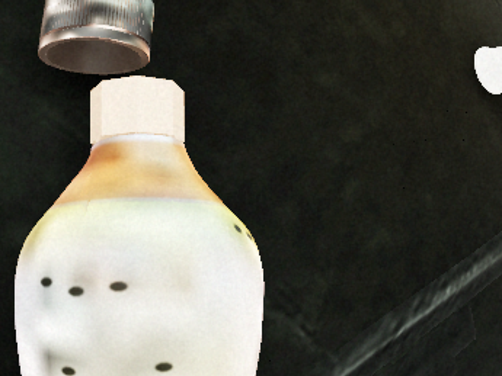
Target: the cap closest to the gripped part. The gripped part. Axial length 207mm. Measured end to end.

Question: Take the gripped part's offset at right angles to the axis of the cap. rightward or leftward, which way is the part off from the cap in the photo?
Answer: rightward

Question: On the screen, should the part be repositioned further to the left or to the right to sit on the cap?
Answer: It should be repositioned further to the left.

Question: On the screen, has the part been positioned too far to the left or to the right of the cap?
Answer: It has been positioned too far to the right.

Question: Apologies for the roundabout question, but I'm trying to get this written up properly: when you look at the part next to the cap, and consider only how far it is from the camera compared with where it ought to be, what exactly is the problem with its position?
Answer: It's too close to the camera

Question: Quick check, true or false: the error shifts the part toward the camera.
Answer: True

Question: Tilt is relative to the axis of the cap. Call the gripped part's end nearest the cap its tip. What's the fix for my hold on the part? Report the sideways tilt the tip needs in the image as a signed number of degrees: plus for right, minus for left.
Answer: 4.9°

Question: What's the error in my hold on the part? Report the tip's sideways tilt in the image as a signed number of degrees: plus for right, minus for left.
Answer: -4.9°

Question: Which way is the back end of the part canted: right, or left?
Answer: It's canted right.
